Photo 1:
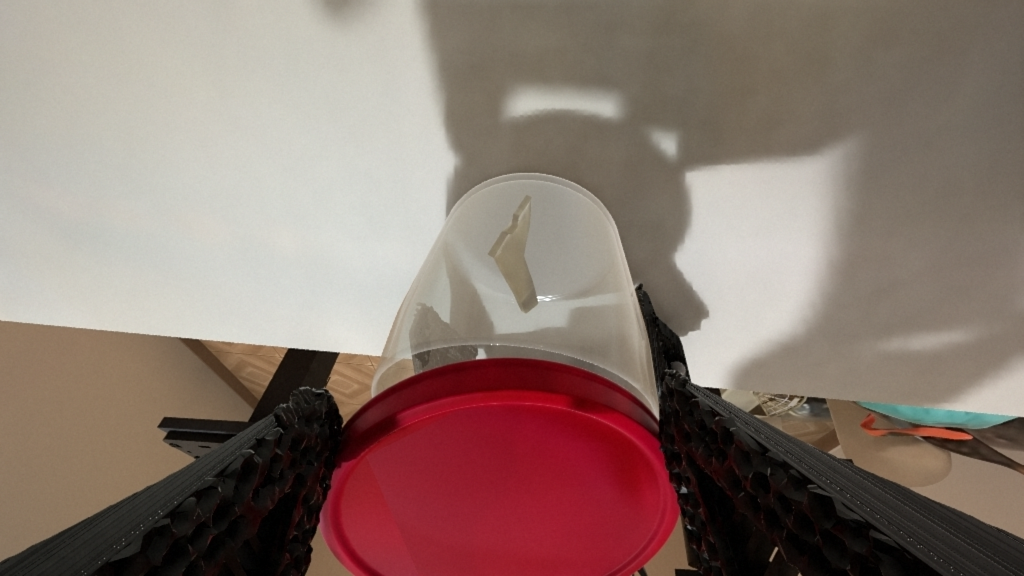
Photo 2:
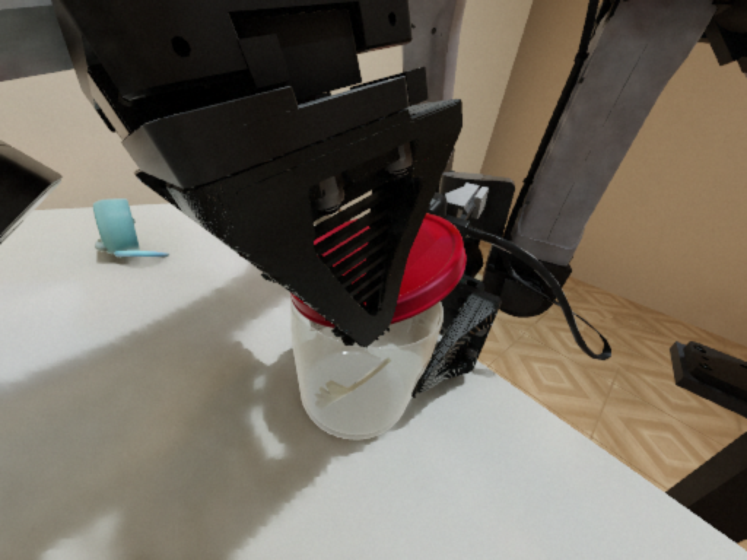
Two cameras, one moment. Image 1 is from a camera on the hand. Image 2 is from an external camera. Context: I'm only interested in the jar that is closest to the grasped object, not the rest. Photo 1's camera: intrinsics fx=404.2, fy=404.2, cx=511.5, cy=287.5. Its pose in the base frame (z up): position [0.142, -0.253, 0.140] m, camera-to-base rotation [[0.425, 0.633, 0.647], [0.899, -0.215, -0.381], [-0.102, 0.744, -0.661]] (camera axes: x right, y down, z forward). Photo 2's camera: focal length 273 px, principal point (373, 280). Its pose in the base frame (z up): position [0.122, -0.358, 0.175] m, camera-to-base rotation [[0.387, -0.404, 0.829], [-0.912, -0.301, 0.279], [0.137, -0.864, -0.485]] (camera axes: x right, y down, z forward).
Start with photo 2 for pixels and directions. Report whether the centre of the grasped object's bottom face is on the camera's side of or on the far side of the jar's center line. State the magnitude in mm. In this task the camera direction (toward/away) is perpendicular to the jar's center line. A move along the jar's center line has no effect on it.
0.2 mm to the camera's side
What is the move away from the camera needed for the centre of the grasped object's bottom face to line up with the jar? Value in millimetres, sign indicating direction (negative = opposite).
0.2
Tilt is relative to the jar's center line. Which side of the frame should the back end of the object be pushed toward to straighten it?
Right
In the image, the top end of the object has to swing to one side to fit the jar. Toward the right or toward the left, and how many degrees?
Toward the right, 20.0°
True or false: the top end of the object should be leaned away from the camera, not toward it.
True
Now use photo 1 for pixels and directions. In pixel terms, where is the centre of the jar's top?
(511, 422)
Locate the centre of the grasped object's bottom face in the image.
(502, 492)
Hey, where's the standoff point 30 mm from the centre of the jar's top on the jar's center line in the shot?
(500, 527)
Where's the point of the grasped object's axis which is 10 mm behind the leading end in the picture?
(503, 526)
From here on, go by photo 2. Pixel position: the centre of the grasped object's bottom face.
(374, 264)
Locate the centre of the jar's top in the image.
(369, 295)
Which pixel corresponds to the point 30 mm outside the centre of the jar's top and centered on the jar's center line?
(376, 250)
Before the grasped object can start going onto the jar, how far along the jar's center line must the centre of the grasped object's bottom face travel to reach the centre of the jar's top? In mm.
21.0 mm
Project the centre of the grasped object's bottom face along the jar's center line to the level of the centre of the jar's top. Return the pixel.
(369, 295)
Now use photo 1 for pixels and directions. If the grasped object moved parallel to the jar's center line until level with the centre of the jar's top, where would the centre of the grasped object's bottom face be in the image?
(510, 422)
